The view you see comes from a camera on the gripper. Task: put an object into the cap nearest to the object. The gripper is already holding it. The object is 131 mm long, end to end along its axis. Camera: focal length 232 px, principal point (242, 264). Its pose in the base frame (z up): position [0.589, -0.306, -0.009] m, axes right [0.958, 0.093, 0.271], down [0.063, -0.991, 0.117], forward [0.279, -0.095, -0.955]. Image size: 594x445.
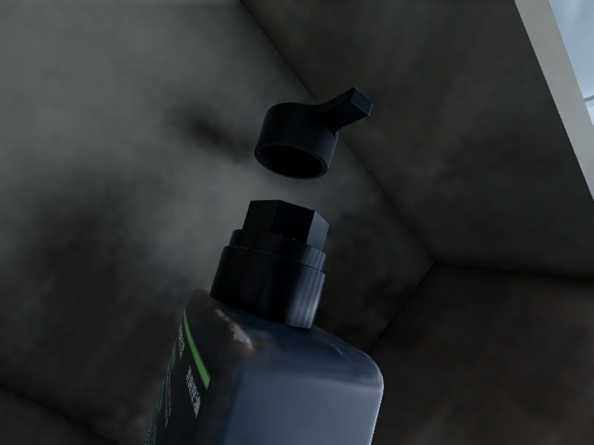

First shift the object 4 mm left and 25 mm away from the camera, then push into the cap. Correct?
No. Swing the object's rear end 5° away from the camera, pivoting on its leading end. Then make that move, and push it straight in.
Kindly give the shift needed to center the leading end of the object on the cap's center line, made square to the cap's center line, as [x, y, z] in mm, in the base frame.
[5.3, -1.2, -24.9]
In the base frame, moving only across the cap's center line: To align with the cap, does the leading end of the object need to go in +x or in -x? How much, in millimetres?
+x, 5 mm
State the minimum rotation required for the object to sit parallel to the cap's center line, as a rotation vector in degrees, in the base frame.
[5, -1, 1]
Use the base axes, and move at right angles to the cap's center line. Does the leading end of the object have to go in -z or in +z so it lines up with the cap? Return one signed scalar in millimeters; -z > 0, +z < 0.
25
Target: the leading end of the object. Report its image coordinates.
(286, 216)
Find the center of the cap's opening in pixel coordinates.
(289, 163)
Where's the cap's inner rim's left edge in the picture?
(258, 155)
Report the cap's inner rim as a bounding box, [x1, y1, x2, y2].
[258, 145, 322, 177]
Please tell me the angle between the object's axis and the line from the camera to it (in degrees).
73°
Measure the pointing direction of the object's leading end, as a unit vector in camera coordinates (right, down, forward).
[0.28, -0.96, 0.06]
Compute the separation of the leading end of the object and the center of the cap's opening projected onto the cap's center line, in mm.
27 mm
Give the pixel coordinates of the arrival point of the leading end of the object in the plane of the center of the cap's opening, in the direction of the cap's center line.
(312, 131)
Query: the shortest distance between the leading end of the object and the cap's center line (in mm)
26 mm
